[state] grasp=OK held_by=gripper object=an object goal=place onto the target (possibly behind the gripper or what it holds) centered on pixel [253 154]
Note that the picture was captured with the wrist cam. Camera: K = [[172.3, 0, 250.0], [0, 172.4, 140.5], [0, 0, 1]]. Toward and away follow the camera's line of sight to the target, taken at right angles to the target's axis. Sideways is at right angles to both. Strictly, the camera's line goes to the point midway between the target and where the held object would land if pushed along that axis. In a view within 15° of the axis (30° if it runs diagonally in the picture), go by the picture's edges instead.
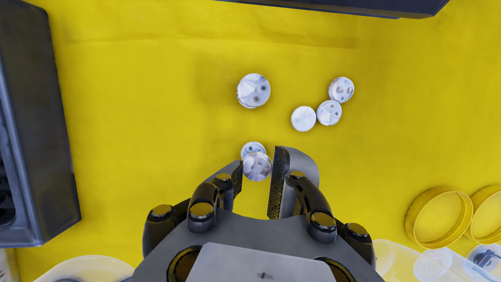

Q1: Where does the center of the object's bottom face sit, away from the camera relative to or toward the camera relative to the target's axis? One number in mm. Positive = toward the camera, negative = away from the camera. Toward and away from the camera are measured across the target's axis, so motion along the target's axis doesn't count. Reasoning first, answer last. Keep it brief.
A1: Leading end at x=256, y=165, target at x=253, y=154
Gap along the axis ≈ 29.0 mm
Pushed straight on, it lands at x=252, y=155
Its miss has a component of 0.3 px away from the camera
Scale that way ≈ 0.93 px/mm
Offset = 0.3 / 0.93 = 0.3 mm
So: -0.3
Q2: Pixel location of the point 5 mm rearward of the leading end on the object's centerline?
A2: x=256, y=168
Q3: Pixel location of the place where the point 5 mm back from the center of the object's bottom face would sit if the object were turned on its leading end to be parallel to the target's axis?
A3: x=257, y=167
